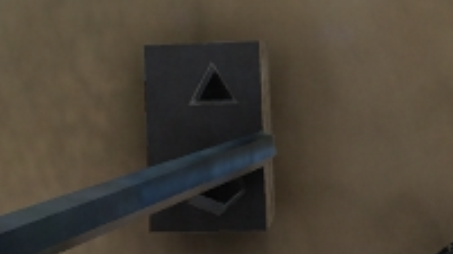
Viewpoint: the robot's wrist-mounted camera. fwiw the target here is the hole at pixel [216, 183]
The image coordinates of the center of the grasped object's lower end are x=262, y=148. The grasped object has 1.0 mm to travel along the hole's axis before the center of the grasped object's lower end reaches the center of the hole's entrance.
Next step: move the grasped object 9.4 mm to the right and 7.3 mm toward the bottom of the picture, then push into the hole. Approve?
Not yet. That move goes the wrong way. Tilt the grasped object's rear end 13° to the right and 2° toward the top of the picture, pivoting on its leading end. Move the grasped object 9.4 mm to the left and 7.3 mm toward the bottom of the picture. Then slide it straight in.
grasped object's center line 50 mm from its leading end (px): x=175, y=181
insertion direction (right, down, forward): [0.14, 0.08, 0.99]
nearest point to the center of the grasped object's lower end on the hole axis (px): x=215, y=184
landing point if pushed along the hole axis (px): x=262, y=148
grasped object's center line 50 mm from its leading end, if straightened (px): x=242, y=171
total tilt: 13°
